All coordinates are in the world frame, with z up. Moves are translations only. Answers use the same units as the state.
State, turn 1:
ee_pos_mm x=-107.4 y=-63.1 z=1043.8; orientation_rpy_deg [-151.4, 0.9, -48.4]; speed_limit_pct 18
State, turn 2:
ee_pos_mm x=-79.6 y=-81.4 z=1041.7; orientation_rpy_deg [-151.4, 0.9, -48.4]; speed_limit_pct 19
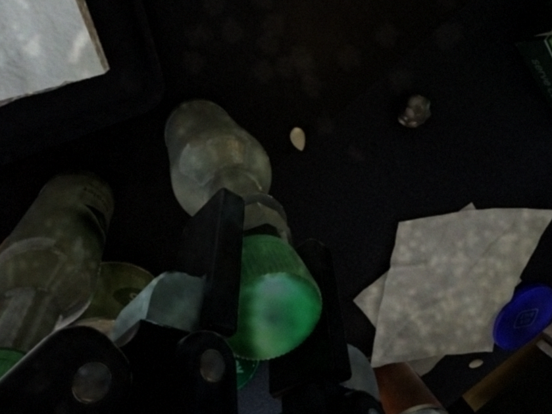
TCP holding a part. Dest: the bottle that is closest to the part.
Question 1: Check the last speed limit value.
19%
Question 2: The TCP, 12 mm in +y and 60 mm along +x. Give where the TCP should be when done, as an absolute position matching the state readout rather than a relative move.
x=-19.6 y=-69.4 z=1041.7
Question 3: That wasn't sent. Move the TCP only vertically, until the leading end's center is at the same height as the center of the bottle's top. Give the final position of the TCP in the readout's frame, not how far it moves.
x=-79.6 y=-81.4 z=1028.1
